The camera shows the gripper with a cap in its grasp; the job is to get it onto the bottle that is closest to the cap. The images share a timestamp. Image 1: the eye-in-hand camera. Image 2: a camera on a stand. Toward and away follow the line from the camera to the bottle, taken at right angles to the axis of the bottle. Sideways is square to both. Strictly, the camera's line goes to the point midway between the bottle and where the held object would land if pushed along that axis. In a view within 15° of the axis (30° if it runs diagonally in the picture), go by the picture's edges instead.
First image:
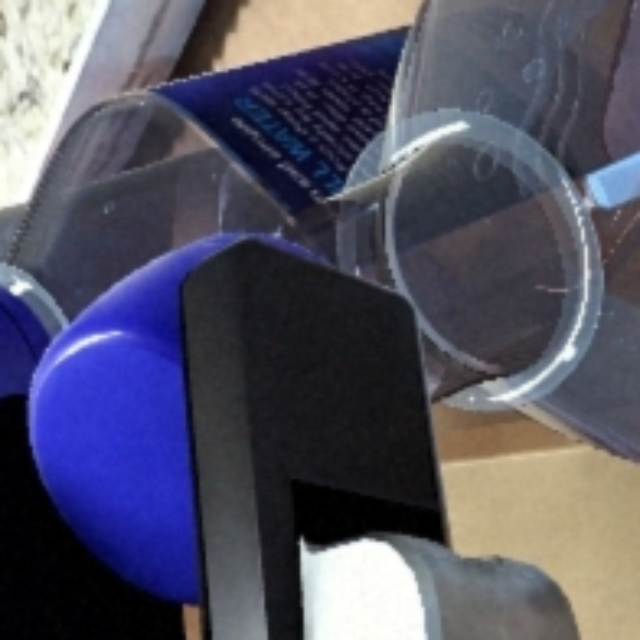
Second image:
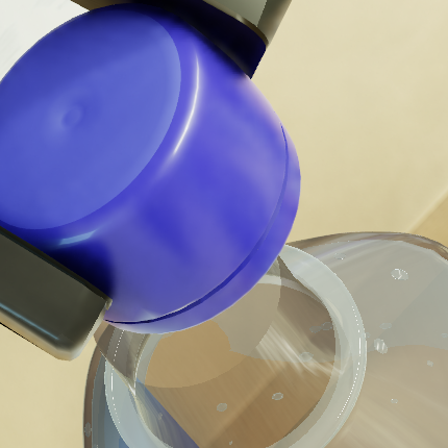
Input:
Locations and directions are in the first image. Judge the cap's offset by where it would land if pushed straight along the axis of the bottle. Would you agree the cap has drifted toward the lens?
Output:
No

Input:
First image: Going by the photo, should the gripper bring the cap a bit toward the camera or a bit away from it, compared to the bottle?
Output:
A bit toward the camera, 6 mm.

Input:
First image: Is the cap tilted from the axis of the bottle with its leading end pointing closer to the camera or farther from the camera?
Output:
Farther

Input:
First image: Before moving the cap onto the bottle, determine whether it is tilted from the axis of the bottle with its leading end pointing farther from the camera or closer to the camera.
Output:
Farther

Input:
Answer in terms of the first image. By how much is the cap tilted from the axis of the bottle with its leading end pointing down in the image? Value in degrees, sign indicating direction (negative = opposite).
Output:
-10
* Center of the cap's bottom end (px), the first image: [273, 367]
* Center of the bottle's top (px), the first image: [352, 313]
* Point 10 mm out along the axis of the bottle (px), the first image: [286, 343]
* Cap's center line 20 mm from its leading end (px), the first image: [159, 465]
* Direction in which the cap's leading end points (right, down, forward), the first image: [0.53, -0.42, 0.74]
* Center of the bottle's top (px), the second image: [182, 293]
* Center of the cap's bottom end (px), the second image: [184, 216]
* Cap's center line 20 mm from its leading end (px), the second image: [82, 126]
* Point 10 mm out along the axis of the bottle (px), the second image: [152, 253]
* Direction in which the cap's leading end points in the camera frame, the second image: [0.59, 0.43, 0.68]
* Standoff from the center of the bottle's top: 7 mm
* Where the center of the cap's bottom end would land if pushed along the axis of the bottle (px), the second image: [204, 246]
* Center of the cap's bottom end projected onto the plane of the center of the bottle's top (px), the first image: [319, 345]

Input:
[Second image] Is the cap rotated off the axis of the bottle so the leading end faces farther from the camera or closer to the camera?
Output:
Closer

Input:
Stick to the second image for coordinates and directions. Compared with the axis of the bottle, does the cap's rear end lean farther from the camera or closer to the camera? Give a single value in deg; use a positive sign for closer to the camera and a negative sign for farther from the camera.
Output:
-7
